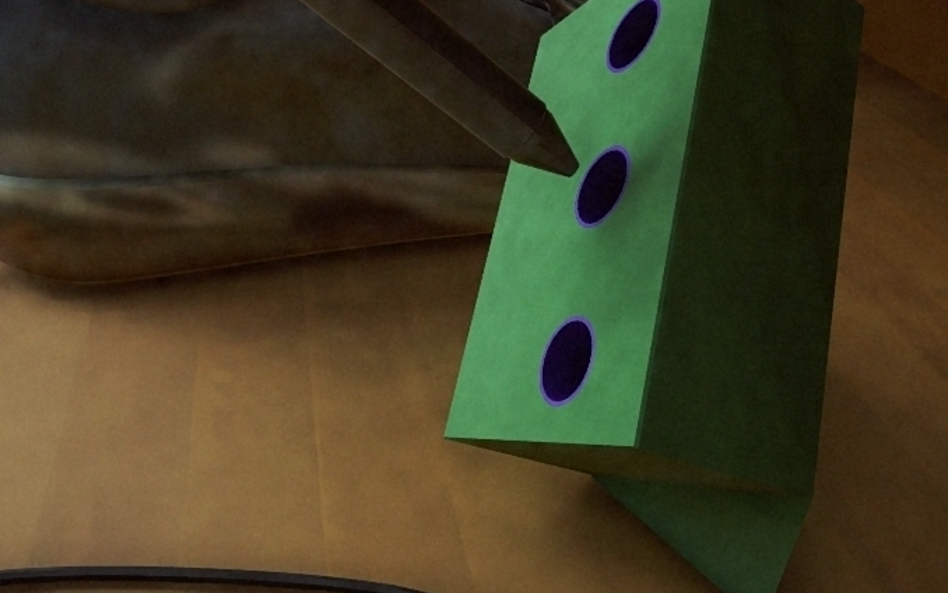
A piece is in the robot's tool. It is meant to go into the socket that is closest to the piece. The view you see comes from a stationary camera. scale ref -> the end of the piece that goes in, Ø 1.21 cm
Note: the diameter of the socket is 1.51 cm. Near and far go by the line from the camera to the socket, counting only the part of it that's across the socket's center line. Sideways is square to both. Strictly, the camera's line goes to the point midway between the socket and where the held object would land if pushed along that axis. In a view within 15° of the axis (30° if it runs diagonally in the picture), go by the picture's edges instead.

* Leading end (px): (575, 172)
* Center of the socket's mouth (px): (601, 186)
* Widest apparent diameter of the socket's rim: 80 px
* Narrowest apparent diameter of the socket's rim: 39 px
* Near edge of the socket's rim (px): (619, 196)
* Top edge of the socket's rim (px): (619, 150)
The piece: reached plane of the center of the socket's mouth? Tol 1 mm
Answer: No
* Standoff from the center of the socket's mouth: 6.5 mm
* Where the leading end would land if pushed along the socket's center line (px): (602, 185)
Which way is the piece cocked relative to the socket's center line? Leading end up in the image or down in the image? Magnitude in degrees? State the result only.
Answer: 11° down
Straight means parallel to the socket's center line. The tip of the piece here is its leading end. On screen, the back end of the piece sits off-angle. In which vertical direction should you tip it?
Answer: Down
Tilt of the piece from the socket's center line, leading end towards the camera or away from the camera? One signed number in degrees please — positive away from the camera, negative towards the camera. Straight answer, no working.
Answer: -8
